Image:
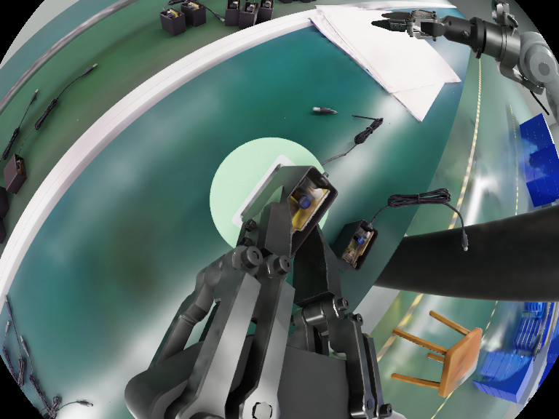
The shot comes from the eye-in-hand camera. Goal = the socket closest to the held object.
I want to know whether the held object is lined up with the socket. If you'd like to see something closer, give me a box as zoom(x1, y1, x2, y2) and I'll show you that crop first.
zoom(190, 120, 320, 250)
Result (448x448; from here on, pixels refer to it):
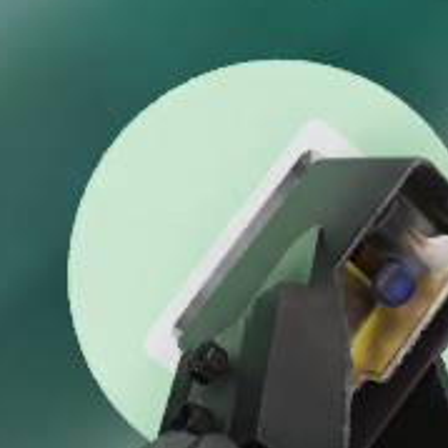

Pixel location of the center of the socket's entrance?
(288, 276)

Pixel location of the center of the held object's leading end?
(291, 285)

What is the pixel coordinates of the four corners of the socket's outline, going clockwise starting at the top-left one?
(309, 144), (403, 222), (268, 405), (166, 333)

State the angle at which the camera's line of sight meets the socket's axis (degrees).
14

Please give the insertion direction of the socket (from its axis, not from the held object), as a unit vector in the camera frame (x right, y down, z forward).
[-0.24, -0.14, 0.96]

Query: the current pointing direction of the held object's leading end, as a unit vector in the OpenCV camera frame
[-0.40, -0.17, 0.90]

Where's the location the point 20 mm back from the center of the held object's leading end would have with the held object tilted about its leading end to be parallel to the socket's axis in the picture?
(316, 297)

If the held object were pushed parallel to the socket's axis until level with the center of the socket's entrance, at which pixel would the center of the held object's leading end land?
(282, 280)

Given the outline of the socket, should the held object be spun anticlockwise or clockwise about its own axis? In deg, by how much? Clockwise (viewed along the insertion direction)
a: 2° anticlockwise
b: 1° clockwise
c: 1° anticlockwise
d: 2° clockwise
a

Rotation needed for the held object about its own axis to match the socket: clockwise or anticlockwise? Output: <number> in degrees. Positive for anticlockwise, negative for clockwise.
2

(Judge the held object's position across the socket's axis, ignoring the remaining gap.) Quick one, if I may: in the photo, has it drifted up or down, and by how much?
Down, 1 mm

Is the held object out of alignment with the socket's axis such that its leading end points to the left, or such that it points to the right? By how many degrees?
9° left

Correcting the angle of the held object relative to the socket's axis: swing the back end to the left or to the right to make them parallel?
left
